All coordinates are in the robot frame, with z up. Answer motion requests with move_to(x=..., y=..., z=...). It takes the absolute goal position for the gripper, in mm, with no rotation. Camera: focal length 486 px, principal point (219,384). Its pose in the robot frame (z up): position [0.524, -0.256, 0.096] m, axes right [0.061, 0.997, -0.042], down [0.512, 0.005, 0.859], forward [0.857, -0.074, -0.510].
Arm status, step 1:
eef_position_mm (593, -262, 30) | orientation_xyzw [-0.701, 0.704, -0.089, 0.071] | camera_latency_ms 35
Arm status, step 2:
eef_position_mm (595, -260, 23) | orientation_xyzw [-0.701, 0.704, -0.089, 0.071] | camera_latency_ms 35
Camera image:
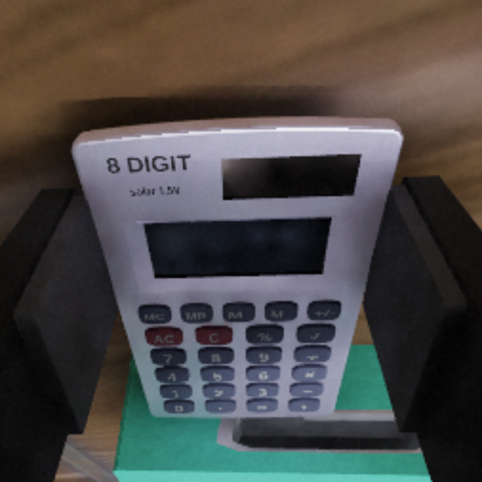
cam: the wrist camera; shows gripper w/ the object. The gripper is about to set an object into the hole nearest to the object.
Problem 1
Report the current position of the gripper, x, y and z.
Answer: (595, -260, 23)
